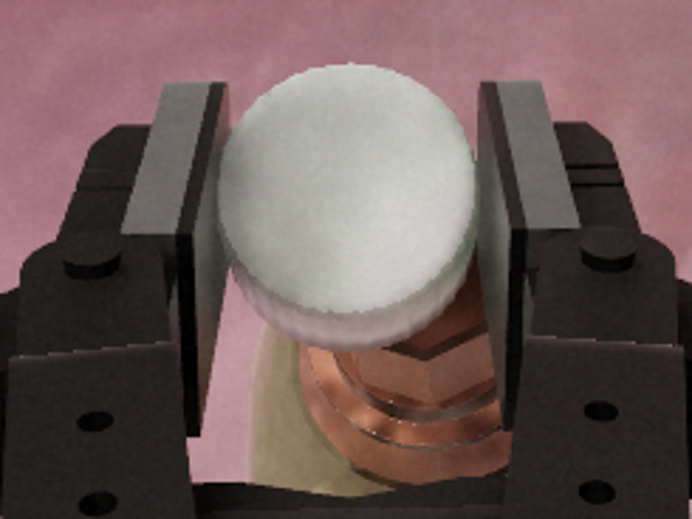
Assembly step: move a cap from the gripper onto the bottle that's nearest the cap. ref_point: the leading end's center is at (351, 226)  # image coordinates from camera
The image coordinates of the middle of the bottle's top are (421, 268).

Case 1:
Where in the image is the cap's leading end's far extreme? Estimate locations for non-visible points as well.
(329, 109)
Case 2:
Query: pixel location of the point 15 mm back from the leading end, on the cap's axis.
(347, 187)
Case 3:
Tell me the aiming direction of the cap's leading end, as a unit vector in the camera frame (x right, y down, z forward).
[-0.05, 0.43, 0.90]
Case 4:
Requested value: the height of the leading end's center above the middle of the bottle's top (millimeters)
10.9 mm
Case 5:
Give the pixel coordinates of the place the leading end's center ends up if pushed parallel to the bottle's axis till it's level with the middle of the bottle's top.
(362, 271)
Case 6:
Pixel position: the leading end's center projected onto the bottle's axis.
(413, 223)
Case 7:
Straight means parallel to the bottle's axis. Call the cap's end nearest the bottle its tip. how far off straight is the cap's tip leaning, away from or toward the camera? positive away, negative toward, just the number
+13.8°
